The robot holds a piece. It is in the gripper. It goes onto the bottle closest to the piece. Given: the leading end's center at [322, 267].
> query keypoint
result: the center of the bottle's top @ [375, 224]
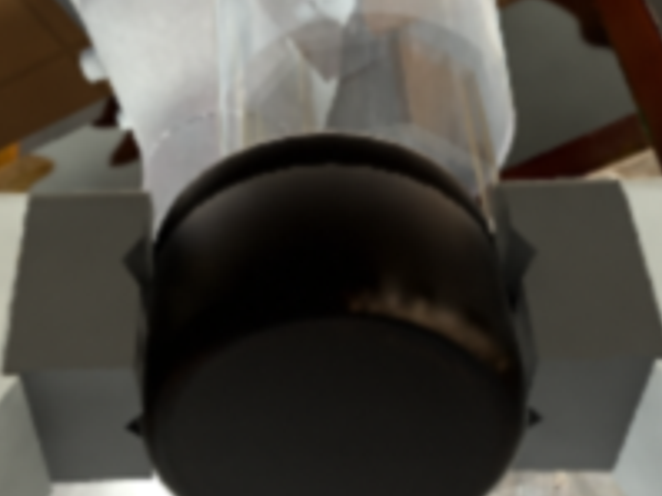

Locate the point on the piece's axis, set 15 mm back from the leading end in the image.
[332, 407]
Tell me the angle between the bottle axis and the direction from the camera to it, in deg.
46°
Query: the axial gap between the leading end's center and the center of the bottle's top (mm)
4.6 mm
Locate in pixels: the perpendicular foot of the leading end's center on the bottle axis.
[379, 263]
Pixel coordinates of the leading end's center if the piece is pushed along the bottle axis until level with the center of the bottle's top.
[320, 228]
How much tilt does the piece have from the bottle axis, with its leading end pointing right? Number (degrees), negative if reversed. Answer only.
-1
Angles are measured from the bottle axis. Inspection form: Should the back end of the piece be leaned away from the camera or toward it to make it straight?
The back end should be leaned 3° away from the camera.
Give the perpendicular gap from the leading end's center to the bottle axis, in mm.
5.0 mm
